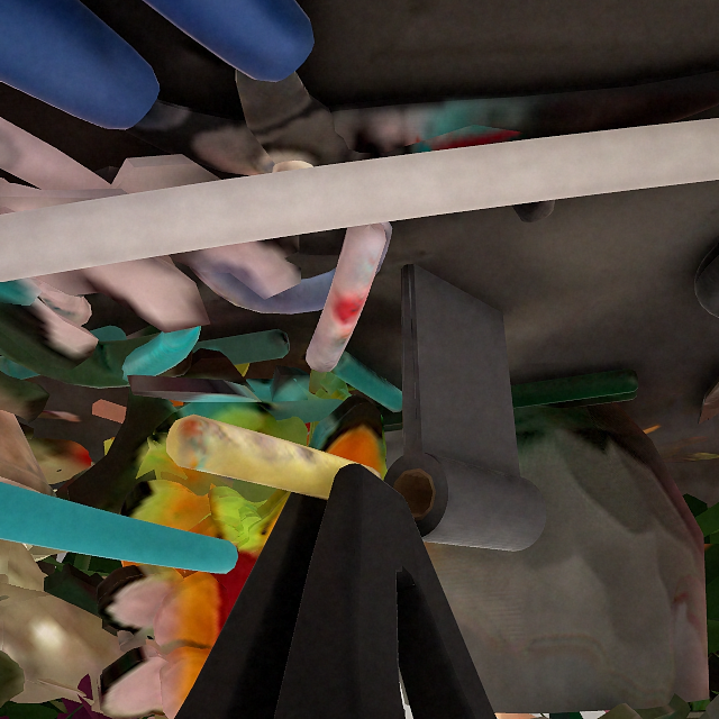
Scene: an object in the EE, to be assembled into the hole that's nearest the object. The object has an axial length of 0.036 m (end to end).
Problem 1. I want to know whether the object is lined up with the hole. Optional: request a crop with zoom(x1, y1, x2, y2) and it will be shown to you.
zoom(190, 360, 450, 620)
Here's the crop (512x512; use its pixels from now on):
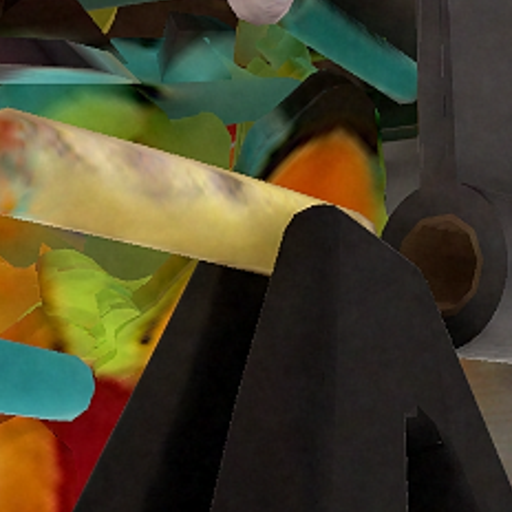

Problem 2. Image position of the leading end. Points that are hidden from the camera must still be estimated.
(363, 256)

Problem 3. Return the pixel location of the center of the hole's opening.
(438, 265)

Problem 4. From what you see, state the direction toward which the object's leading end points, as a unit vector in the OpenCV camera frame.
[0.67, 0.30, 0.67]

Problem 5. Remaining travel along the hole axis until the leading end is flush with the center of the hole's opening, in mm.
7 mm

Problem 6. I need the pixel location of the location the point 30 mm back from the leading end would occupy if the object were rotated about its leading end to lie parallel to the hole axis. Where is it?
(50, 201)

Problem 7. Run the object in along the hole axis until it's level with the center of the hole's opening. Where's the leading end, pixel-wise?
(419, 266)

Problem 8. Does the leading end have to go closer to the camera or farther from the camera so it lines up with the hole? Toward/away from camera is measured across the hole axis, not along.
closer

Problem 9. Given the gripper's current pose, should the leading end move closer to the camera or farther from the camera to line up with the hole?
closer

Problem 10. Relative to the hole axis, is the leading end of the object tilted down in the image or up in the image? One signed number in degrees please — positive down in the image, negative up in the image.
3

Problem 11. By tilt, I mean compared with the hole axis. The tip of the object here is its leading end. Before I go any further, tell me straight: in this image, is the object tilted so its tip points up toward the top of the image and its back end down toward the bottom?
No

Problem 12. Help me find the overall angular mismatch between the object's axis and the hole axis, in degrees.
3 degrees
